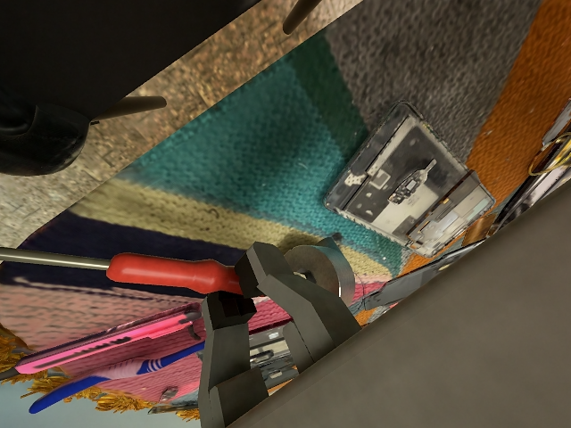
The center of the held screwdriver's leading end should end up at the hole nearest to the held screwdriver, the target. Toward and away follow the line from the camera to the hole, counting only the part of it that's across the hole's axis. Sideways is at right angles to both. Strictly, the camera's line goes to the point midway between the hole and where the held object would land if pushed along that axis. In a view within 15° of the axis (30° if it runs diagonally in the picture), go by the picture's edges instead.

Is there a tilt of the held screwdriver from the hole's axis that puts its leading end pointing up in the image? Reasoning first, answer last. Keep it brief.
Leading end at x=298, y=285
50 mm back along its center line: x=228, y=278
If it were straight, that would be at x=231, y=299
The difference has a component of 22.0 px up in the image
At about 2.45 px/mm, that's 22.0 / 2.45 = 9.0 mm
Its rear end leans asin(9.0 / 50) = 10° that way, so its leading end points down in the image
So: no
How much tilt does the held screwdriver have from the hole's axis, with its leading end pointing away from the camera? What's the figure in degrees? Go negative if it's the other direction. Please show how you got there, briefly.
Leading end at x=298, y=285
50 mm back along its center line: x=228, y=278
If it were straight, that would be at x=231, y=299
The difference has a component of 2.7 px farther from the camera
At about 1.44 px/mm, that's 2.7 / 1.44 = 1.9 mm
Its rear end leans asin(1.9 / 50) = 2° that way, so its leading end points closer to the camera
So: -2
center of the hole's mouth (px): x=303, y=283
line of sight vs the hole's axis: 34°
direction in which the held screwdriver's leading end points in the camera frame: [0.67, 0.33, 0.67]
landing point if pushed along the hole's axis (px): x=303, y=284
